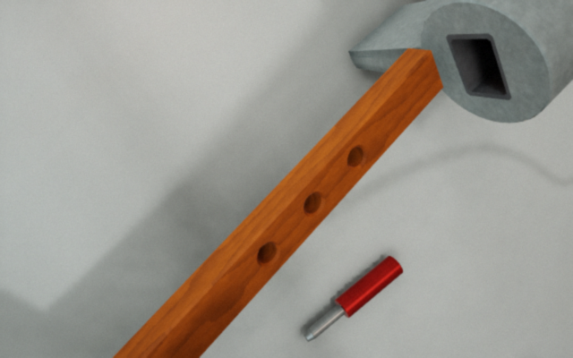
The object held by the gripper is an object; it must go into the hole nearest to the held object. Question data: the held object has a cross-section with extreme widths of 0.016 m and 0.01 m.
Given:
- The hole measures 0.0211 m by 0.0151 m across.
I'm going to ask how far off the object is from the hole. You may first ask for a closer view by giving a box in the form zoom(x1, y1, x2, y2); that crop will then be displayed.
zoom(303, 0, 573, 270)
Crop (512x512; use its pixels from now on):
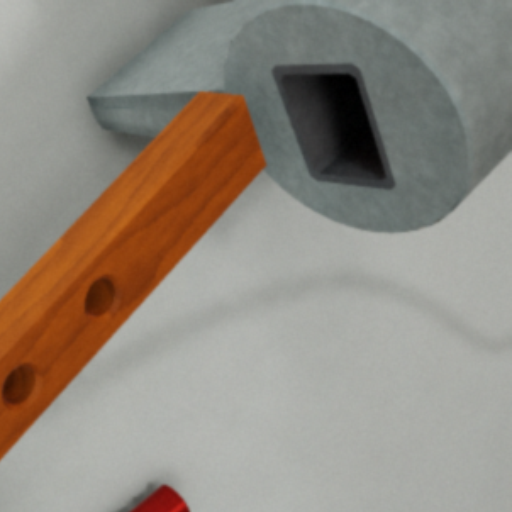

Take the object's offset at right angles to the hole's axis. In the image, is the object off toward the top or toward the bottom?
Top

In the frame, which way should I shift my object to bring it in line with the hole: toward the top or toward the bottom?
bottom

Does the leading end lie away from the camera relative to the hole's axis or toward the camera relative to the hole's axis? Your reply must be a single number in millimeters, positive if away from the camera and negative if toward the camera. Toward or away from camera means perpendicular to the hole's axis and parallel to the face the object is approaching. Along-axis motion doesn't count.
7.1

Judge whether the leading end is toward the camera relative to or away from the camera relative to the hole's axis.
away

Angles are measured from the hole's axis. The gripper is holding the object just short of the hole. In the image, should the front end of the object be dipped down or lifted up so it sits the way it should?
down

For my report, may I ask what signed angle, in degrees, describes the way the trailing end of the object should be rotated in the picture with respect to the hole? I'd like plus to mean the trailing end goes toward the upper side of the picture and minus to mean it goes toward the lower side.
+4°

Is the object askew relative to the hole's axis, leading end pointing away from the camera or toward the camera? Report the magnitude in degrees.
away, 1°

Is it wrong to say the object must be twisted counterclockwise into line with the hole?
No

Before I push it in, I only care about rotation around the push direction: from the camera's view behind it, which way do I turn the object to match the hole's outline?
Counterclockwise

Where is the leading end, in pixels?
(234, 127)

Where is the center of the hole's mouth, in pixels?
(332, 127)

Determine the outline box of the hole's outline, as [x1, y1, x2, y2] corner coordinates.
[278, 73, 387, 181]

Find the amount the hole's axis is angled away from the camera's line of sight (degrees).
52°

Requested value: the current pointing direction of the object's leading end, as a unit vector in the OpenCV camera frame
[0.68, -0.71, 0.21]

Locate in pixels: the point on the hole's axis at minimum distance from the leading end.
(300, 157)

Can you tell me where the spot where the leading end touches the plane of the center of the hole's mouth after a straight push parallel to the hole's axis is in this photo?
(265, 98)
